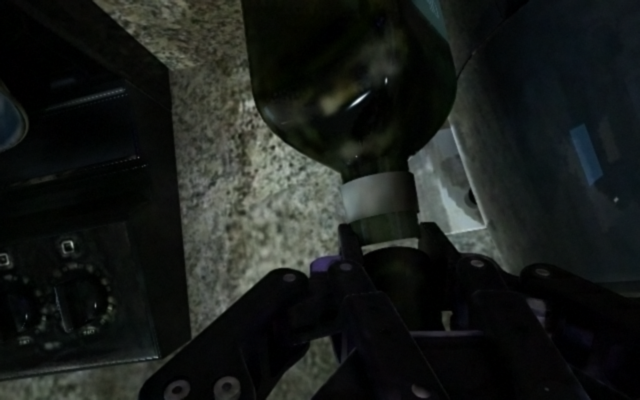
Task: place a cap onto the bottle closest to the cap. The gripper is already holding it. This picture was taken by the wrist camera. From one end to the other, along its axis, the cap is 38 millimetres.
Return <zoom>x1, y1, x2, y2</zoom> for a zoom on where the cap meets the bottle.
<zoom>310, 230, 450, 370</zoom>
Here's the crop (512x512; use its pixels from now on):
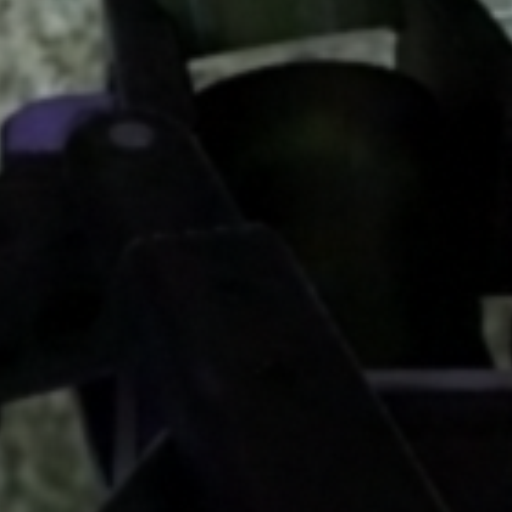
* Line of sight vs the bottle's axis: 87°
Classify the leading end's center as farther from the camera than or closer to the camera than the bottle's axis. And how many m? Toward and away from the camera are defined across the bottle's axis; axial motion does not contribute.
Unclear from this view: somewhere between 0.0160 m closer and 0.0140 m farther. I'd look again from closer, or from another side.
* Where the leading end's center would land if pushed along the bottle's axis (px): (284, 49)
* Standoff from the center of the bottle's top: 0.0091 m
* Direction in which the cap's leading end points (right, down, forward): [-0.02, -0.79, 0.61]
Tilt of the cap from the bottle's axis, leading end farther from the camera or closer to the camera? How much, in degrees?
Farther, 27°
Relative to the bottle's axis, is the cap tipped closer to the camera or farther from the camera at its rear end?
Closer
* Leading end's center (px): (299, 130)
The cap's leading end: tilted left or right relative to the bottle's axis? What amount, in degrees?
Right, 2°
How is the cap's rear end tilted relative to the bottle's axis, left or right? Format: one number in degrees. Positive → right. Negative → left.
-2
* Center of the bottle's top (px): (285, 49)
